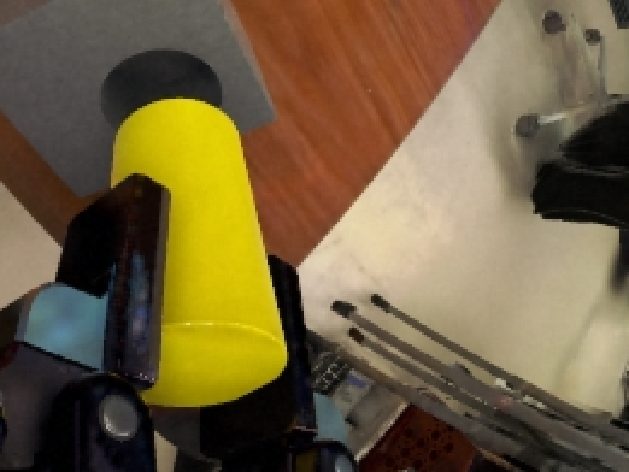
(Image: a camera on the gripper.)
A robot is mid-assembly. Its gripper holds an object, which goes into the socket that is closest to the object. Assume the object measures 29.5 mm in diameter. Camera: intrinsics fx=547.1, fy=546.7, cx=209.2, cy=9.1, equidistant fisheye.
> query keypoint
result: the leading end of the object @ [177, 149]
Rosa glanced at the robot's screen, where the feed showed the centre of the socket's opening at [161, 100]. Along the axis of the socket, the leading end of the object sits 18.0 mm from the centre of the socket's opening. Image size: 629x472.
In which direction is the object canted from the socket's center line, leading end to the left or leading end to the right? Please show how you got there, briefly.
Leading end at [177, 149]
50 mm back along its center line: [191, 330]
If it were straight, that would be at [204, 342]
The difference has a component of 11.7 px to the left
At about 5.93 px/mm, that's 11.7 / 5.93 = 2.0 mm
Its back end leans asin(2.0 / 50) = 2° that way, so its leading end points to the right
So: Right
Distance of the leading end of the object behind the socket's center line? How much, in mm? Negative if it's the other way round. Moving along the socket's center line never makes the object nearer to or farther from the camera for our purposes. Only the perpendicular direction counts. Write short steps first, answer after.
Leading end at [177, 149], socket at [161, 100]
Gap along the axis ≈ 18.0 mm
Pushed straight in, it lands at [171, 101]
Its miss has a component of 2.3 px away from the viewer
Scale that way ≈ 2.98 px/mm
Offset = 2.3 / 2.98 = 0.8 mm
So: +0.8
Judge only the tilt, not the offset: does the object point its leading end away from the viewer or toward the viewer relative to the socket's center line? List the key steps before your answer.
Leading end at [177, 149]
50 mm back along its center line: [191, 330]
If it were straight, that would be at [204, 342]
The difference has a component of 11.9 px toward the viewer
At about 2.45 px/mm, that's 11.9 / 2.45 = 4.9 mm
Its back end leans asin(4.9 / 50) = 6° that way, so its leading end points away from the viewer
So: Away
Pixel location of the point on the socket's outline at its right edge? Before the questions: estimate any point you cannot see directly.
[222, 93]
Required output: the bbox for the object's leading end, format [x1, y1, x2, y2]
[114, 97, 239, 194]
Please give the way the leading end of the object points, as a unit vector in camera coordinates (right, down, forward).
[-0.09, -0.41, 0.91]
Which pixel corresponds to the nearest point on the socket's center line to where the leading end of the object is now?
[166, 148]
